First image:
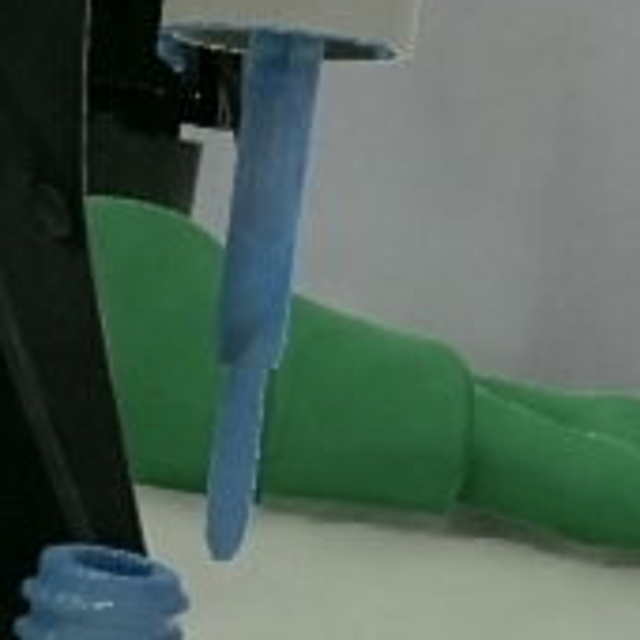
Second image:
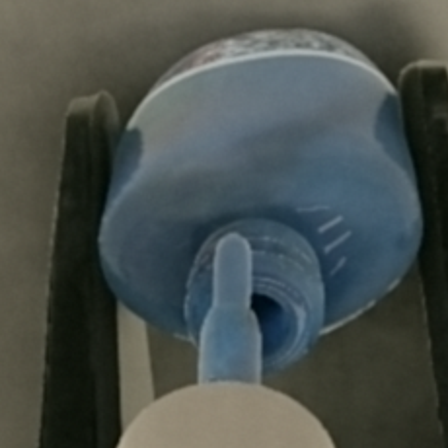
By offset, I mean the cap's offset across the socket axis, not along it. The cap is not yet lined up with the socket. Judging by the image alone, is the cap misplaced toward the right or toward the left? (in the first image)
Toward the right

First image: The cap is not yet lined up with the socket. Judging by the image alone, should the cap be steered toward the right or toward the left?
Toward the left

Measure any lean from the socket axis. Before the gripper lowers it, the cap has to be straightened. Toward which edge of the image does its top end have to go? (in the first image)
Right

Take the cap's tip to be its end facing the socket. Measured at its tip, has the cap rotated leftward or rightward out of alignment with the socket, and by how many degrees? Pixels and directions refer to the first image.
Rightward, 4°

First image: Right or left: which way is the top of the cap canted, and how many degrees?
Left, 4 degrees

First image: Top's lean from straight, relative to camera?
4° away from the camera.

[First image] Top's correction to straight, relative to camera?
4° toward the camera.

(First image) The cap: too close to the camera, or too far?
Too close

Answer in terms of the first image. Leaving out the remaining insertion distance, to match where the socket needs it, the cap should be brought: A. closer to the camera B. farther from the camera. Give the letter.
B
